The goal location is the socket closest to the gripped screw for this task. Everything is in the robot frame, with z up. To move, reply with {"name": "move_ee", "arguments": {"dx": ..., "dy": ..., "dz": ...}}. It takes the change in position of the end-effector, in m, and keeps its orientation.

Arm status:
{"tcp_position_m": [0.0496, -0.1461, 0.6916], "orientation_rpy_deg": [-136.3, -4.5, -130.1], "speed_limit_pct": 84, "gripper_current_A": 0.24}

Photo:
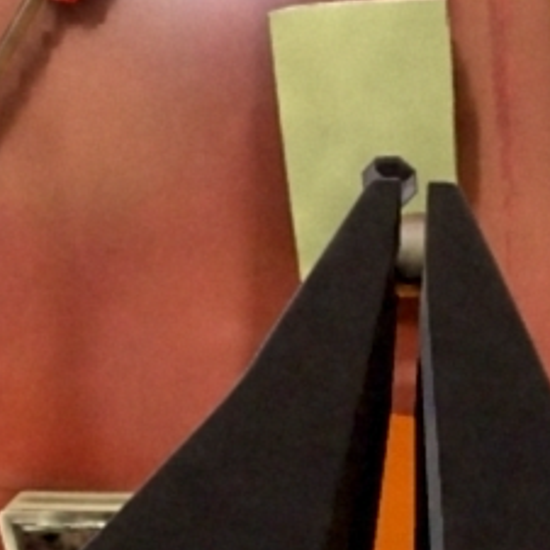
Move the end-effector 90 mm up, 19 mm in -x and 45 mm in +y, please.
{"name": "move_ee", "arguments": {"dx": -0.0190, "dy": 0.0450, "dz": 0.0900}}
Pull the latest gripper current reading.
0.24 A
